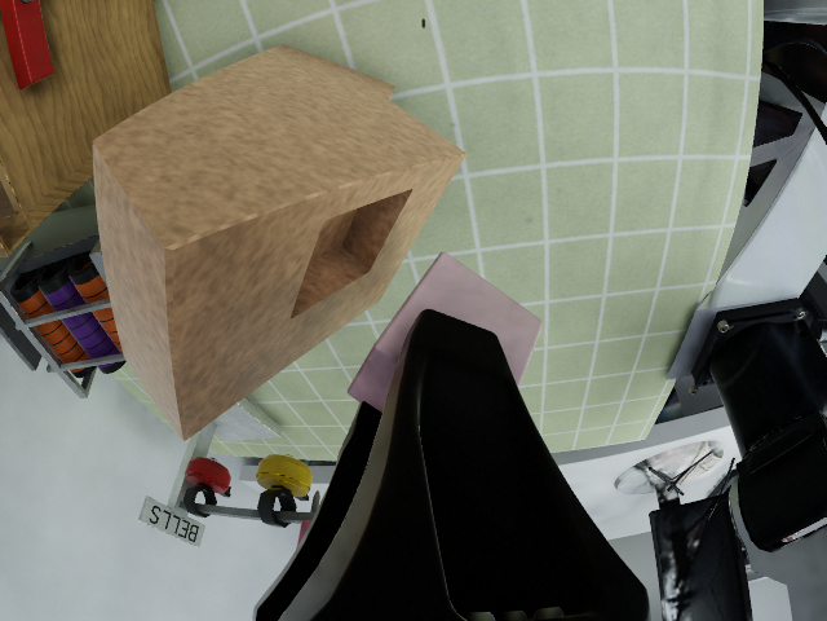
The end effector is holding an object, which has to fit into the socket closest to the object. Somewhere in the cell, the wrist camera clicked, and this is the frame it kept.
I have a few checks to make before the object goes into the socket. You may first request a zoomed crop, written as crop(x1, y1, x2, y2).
crop(140, 50, 490, 400)
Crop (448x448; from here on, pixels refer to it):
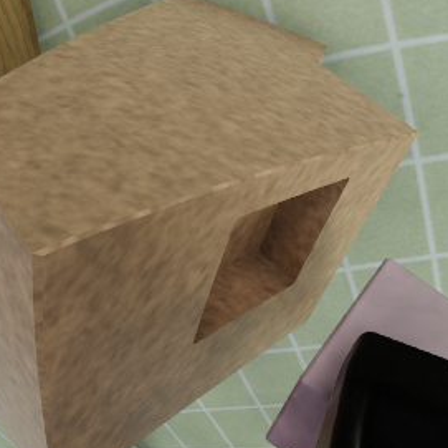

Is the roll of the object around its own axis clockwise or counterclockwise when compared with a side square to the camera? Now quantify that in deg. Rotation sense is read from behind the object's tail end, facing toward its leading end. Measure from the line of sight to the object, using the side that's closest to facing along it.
clockwise, 32 degrees

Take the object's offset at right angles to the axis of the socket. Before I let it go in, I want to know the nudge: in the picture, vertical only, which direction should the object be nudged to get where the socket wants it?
Up

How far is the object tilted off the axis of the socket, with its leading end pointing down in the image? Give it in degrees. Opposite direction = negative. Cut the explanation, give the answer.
8

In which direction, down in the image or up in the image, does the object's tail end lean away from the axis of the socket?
up

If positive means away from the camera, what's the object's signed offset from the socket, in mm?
-5.7 mm

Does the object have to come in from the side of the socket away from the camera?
No

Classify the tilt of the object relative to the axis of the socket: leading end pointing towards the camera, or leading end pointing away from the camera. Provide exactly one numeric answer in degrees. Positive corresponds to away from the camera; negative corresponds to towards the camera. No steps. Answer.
-8

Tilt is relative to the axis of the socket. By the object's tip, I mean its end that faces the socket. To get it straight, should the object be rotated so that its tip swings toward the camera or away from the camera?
Away from the camera

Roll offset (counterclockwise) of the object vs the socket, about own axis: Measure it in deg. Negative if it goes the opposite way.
13
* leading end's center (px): [322, 351]
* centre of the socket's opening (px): [271, 258]
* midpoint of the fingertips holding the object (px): [360, 403]
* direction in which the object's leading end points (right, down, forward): [-0.82, -0.57, 0.00]

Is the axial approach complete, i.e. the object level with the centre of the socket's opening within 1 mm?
no
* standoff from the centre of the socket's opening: 24.5 mm
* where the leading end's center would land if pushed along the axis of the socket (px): [242, 277]
